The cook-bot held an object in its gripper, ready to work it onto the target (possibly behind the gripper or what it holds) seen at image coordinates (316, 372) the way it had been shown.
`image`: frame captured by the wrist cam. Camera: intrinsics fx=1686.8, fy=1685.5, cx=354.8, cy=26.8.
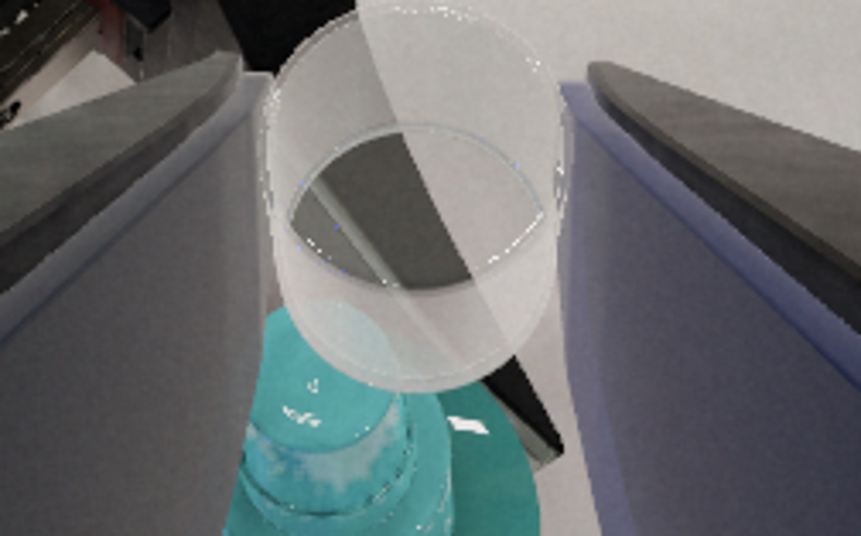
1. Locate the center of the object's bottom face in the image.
x=415, y=254
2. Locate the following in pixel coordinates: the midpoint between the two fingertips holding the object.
x=416, y=140
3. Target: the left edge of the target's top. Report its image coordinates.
x=233, y=379
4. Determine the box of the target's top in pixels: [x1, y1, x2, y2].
[235, 295, 396, 453]
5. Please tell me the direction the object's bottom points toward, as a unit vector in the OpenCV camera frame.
[0.03, 0.40, 0.91]
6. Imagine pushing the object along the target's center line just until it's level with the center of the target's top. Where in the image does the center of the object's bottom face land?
x=417, y=384
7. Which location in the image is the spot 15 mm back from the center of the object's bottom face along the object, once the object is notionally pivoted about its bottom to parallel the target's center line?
x=414, y=164
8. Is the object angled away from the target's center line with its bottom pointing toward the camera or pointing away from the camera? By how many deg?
away, 7°
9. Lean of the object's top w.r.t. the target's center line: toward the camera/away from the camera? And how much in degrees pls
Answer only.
toward, 7°
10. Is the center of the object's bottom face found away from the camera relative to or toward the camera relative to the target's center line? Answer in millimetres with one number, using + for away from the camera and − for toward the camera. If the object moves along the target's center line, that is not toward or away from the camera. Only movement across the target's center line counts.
-2
